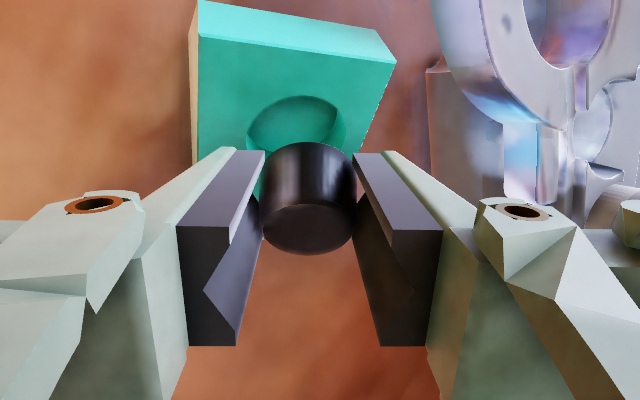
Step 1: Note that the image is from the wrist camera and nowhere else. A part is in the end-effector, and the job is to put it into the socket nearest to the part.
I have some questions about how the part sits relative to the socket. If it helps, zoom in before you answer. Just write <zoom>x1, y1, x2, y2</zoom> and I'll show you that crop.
<zoom>170, 30, 400, 260</zoom>
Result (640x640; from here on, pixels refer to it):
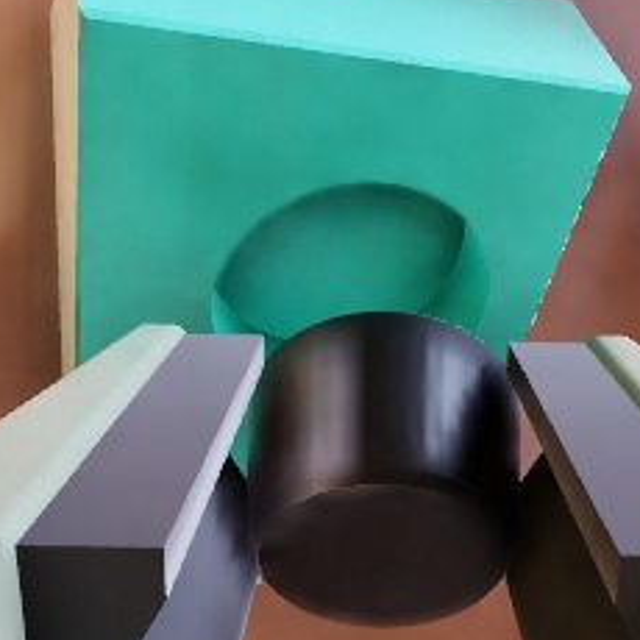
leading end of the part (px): [384, 412]
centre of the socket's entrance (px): [354, 304]
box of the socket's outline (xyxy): [211, 181, 490, 405]
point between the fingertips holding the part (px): [384, 447]
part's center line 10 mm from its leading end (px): [383, 484]
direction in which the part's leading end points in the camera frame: [-0.02, -0.76, 0.65]
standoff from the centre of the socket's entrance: 15.6 mm
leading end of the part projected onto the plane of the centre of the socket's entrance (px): [358, 317]
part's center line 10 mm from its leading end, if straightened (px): [404, 482]
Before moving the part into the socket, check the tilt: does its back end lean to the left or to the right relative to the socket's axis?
left
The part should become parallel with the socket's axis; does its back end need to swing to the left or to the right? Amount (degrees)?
11 deg right
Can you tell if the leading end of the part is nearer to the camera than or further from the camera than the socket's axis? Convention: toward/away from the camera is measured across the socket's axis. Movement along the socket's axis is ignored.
further
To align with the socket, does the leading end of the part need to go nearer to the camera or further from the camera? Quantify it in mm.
2.1 mm nearer
